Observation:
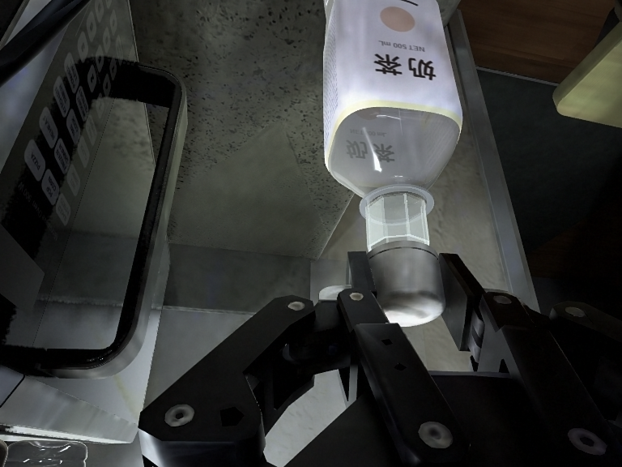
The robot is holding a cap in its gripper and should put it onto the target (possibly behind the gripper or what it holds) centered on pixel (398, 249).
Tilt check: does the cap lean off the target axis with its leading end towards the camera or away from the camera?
Away
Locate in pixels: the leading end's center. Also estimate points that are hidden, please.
[400, 261]
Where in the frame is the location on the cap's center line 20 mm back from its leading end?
[404, 306]
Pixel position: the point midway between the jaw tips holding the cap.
[398, 274]
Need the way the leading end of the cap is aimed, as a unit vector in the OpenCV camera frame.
[0.04, -0.82, 0.58]
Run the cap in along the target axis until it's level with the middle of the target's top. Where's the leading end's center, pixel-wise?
[399, 251]
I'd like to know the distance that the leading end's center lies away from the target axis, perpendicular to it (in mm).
2.5 mm
